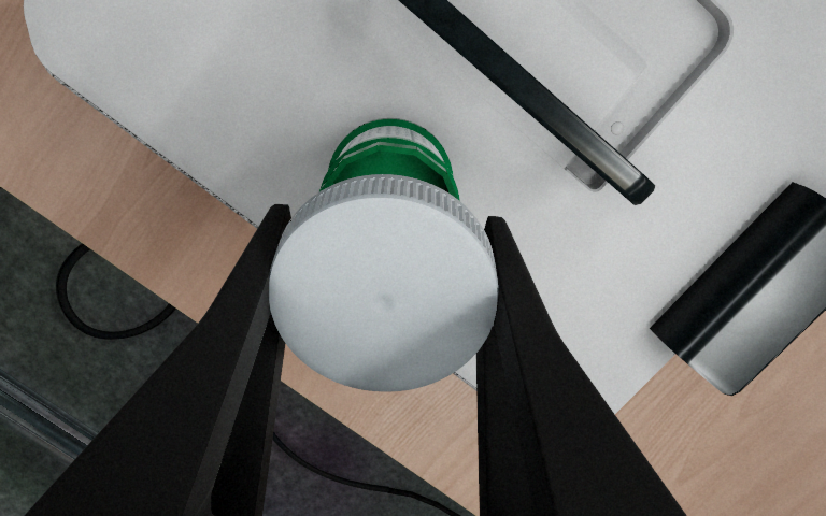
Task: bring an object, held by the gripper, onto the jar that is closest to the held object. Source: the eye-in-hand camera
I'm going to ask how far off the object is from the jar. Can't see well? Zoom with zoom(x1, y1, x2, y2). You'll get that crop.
zoom(220, 30, 580, 390)
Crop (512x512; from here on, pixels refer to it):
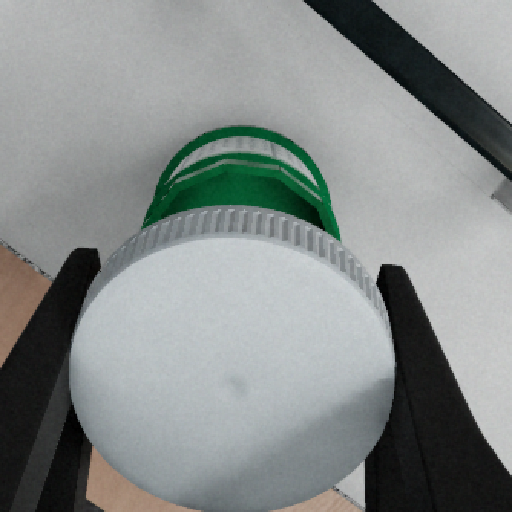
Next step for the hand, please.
Tilt the object's rear end 12 degrees up in the image, pivoting on its leading end. Shift the object 2.2 mm up in the image. Then guide it straight on.
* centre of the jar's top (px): (240, 267)
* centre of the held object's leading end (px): (235, 350)
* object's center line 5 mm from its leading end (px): (233, 370)
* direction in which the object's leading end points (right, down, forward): [0.01, -0.48, 0.88]
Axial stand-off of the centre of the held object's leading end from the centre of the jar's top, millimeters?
Unclear when looking along the axis: roughly 28 to 45 mm. A side view would settle it.
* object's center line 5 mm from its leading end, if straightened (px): (234, 363)
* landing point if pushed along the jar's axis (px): (238, 280)
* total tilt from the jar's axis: 12 degrees
